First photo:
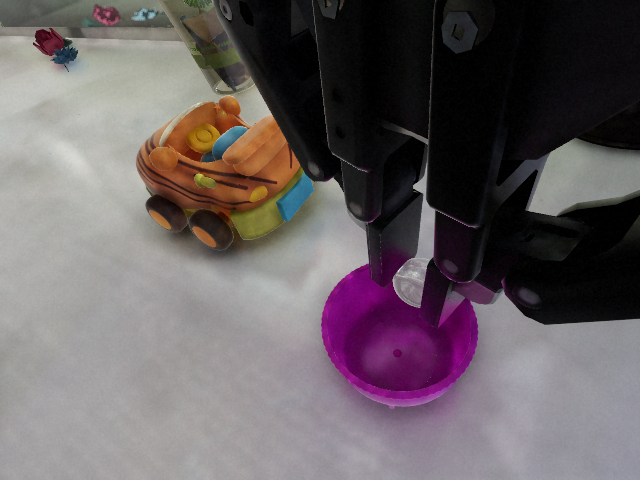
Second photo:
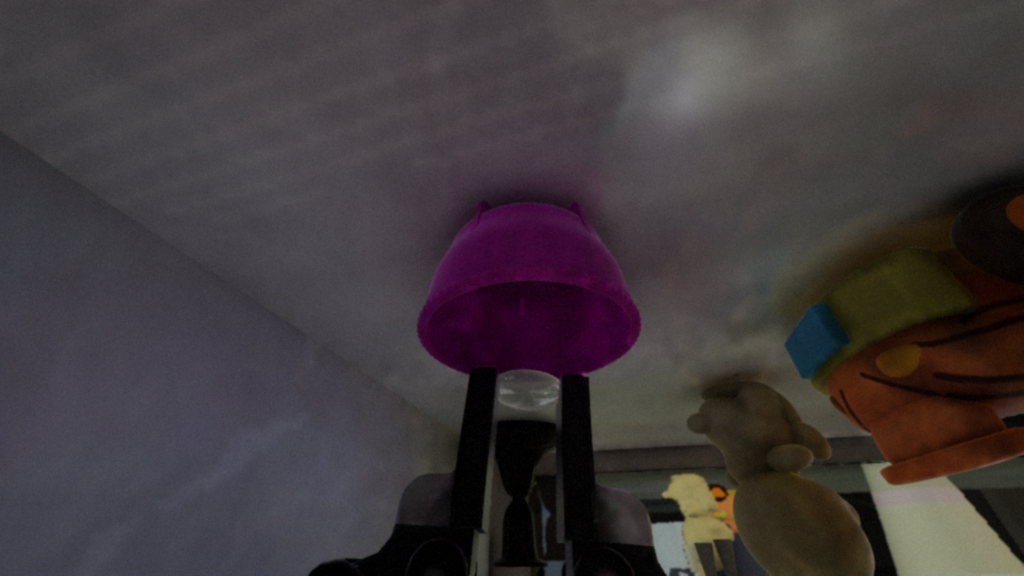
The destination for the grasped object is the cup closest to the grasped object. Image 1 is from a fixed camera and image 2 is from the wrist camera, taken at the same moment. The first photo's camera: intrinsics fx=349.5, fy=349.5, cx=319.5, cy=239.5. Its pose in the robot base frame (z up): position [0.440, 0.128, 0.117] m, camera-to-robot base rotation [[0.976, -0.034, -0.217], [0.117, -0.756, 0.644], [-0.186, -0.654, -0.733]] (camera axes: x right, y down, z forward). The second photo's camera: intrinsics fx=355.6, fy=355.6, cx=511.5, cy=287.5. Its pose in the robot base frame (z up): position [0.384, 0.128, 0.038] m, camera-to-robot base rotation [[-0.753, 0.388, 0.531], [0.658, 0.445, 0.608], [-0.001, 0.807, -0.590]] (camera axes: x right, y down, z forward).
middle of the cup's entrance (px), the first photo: (395, 318)
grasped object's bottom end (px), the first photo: (420, 285)
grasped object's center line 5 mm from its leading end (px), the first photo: (421, 278)
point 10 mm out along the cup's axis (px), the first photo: (394, 304)
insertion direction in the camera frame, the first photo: [0.19, 0.65, 0.73]
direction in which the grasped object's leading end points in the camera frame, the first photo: [0.15, 0.61, 0.77]
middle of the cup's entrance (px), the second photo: (528, 342)
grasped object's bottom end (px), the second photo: (527, 381)
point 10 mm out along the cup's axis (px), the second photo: (529, 377)
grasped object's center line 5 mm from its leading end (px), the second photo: (527, 397)
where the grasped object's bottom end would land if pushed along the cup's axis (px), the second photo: (527, 365)
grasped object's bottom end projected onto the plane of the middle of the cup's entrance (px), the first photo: (420, 292)
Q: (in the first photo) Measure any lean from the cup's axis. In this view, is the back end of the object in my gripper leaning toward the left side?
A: No
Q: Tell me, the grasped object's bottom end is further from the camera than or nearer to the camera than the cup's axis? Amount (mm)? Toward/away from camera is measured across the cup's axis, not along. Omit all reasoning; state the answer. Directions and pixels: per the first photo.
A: 12.2 mm further
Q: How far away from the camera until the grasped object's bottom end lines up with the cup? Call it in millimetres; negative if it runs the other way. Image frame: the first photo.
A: -12.2
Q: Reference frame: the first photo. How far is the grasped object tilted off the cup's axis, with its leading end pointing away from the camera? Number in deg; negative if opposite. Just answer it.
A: 3
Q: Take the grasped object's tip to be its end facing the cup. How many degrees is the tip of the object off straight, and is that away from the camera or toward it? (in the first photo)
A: 3°, away from the camera
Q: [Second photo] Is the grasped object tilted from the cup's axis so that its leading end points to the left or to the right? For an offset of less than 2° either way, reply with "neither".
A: right
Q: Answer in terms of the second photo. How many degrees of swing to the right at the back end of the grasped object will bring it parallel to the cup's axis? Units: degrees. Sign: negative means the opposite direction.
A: 4
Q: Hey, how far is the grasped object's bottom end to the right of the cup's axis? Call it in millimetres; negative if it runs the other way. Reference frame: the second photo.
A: -0.5
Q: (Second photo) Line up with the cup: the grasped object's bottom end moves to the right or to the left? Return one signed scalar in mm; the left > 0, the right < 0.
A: -0.5
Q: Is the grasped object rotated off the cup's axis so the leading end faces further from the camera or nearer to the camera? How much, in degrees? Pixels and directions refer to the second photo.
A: 1° further
